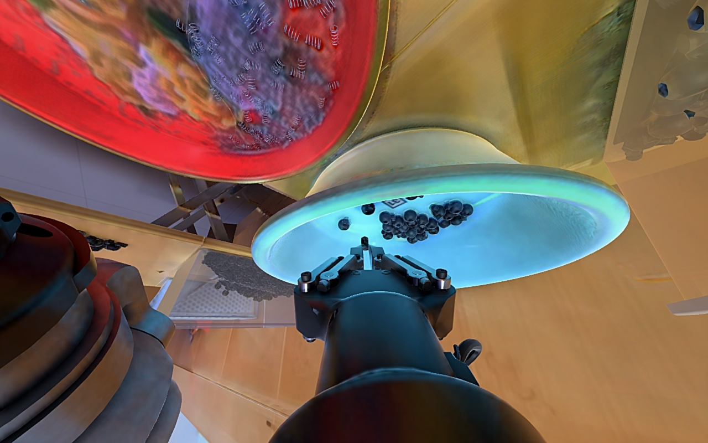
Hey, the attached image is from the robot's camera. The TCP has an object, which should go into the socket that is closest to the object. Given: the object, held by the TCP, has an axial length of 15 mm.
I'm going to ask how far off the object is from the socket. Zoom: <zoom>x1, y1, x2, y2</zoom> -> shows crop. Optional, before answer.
<zoom>320, 160, 420, 260</zoom>
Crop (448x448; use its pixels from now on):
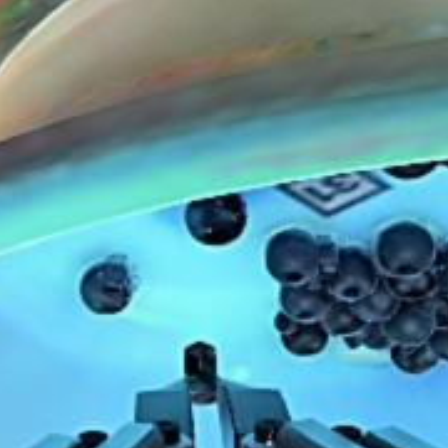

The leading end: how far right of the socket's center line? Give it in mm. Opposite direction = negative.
-6.1

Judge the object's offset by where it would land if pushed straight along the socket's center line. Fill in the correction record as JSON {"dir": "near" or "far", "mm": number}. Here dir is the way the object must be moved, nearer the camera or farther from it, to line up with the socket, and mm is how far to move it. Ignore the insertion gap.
{"dir": "far", "mm": 9.1}
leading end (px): (199, 342)
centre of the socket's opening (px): (217, 236)
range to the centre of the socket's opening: 26.1 cm
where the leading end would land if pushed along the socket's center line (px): (194, 221)
